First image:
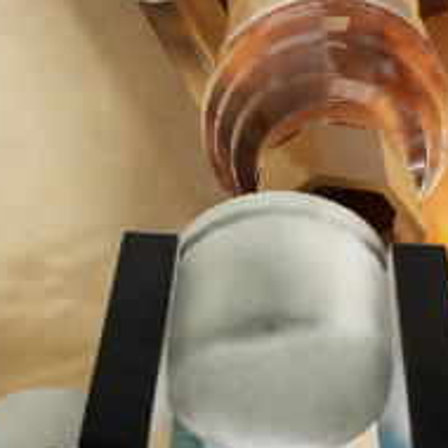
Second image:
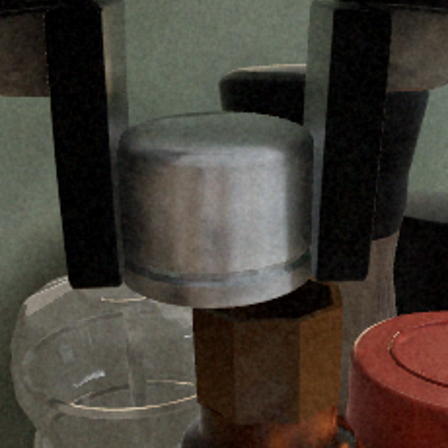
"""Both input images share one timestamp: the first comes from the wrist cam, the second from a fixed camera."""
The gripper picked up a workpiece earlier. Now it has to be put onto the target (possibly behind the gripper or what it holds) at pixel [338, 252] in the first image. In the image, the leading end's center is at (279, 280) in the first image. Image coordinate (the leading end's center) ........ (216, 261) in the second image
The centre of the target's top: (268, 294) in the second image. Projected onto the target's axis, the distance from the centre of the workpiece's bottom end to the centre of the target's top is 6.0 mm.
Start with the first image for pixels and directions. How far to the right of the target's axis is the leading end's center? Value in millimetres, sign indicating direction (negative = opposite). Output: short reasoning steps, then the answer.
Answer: Leading end at (279, 280), target at (338, 252)
Gap along the axis ≈ 6.0 mm
Pushed straight on, it lands at (279, 256)
Its miss has a component of 58.5 px left
Scale that way ≈ 7.38 px/mm
Offset = 58.5 / 7.38 = 7.9 mm
Final answer: -7.9

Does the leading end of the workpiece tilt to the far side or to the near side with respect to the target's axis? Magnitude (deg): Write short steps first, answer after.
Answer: If it were straight, the workpiece would be seen about 33° from end-on
It's seen about 41° from end-on
Its rear end leans 41 - 33 = 8° to the far side, so its leading end points to the near side
Final answer: 8 degrees to the near side
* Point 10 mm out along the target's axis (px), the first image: (341, 293)
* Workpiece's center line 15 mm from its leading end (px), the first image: (278, 362)
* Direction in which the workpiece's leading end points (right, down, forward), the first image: [0.01, -0.56, 0.83]
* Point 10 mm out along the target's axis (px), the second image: (268, 232)
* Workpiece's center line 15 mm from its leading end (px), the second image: (215, 165)
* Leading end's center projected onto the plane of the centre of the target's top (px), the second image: (217, 299)

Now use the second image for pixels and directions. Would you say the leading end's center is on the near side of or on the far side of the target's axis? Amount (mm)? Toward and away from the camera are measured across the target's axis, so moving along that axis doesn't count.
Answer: 1.5 mm to the near side
